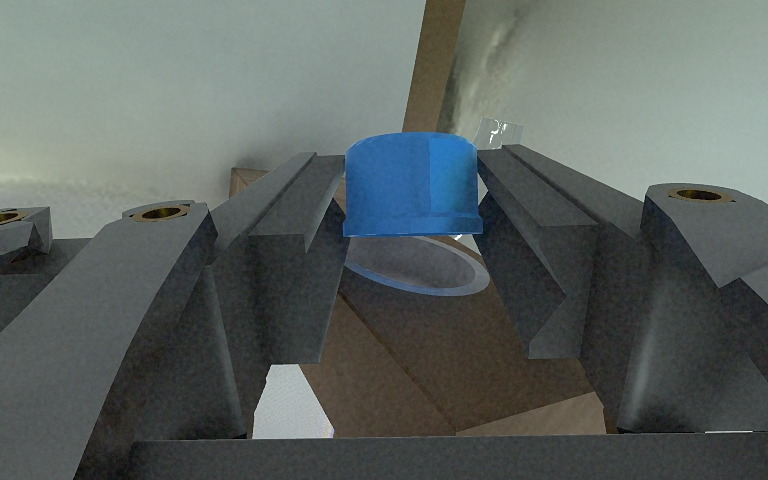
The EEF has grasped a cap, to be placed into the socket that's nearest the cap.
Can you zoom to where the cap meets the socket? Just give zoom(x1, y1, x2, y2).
zoom(250, 70, 620, 440)
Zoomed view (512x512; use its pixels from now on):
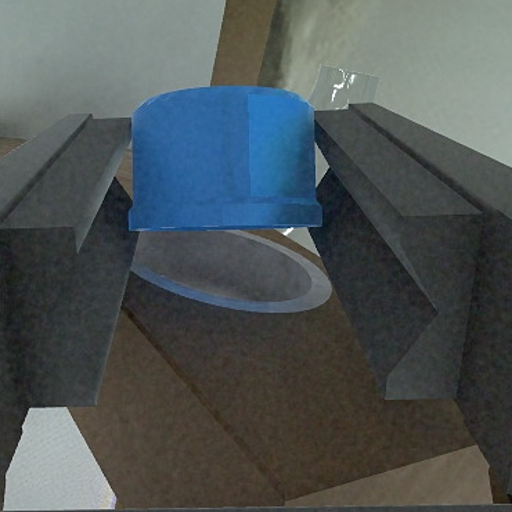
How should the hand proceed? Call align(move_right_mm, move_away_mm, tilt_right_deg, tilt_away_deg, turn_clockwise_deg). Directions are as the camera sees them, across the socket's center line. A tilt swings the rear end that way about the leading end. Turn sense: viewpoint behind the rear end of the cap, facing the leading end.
align(0.6, 15.1, 15, -18, 0)
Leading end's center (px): (224, 228)
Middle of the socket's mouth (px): (220, 258)
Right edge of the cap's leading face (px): (321, 226)
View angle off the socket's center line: 70°
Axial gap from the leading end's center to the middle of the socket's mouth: 11.0 mm
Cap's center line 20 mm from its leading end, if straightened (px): (252, 112)
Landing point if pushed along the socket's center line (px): (210, 286)
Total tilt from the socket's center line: 23°
